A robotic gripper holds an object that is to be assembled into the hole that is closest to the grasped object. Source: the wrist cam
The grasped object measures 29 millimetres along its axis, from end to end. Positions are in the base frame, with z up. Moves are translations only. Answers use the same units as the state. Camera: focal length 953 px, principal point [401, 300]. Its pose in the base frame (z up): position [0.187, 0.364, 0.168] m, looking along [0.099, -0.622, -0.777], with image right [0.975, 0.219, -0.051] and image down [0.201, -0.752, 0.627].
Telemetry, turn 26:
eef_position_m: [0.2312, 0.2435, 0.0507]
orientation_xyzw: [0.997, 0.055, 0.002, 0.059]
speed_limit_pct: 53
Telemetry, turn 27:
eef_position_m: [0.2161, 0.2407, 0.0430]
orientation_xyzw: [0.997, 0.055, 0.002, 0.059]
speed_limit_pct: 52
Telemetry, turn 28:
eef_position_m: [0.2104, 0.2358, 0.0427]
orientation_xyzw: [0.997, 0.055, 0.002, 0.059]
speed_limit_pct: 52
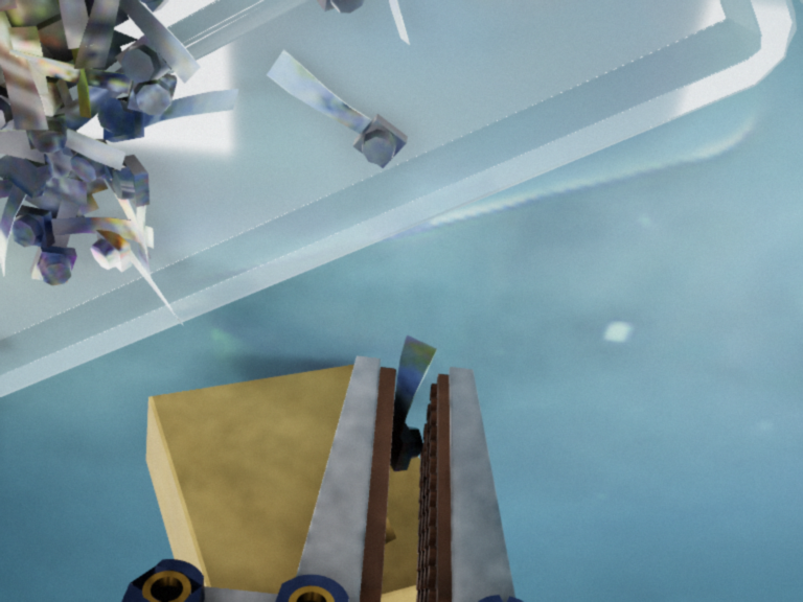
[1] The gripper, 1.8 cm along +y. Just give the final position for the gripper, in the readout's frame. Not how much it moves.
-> [0.2104, 0.2538, 0.0427]
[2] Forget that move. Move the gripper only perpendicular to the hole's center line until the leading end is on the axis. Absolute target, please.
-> [0.2061, 0.2357, 0.0470]
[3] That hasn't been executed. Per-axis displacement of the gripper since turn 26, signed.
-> [-0.0208, -0.0077, -0.0080]
